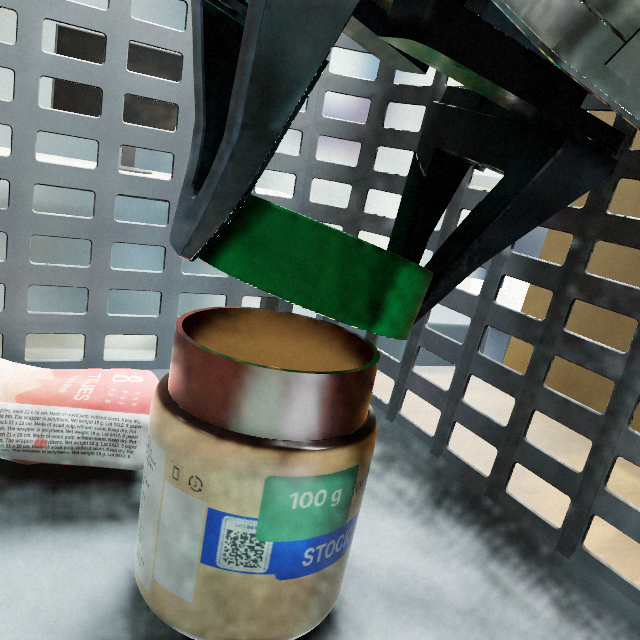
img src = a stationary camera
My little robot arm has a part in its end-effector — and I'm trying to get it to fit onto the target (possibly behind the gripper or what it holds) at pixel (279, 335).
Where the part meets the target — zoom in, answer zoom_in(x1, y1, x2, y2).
zoom_in(90, 100, 460, 470)
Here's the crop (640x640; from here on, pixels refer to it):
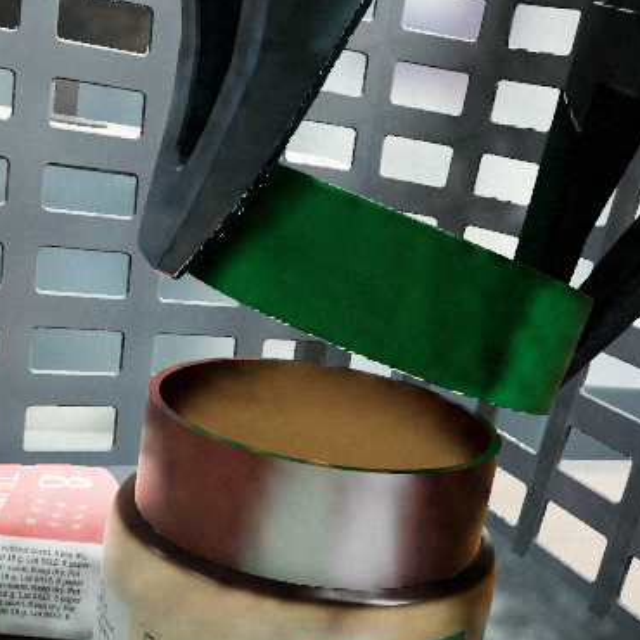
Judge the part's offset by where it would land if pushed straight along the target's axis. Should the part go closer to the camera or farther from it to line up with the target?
Closer
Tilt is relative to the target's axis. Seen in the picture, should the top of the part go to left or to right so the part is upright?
left
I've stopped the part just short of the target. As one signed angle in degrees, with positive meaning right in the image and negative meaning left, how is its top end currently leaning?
12°
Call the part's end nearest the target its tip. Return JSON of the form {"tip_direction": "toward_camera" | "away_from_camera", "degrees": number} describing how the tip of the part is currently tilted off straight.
{"tip_direction": "toward_camera", "degrees": 7}
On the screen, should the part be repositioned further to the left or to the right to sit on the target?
It should be repositioned further to the left.
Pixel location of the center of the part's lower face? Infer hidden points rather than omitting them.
(365, 336)
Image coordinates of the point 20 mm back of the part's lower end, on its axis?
(410, 226)
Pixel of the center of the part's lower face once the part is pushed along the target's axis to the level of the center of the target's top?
(353, 401)
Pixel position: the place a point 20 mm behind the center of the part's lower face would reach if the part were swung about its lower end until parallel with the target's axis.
(386, 219)
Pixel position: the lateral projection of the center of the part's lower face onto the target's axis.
(339, 339)
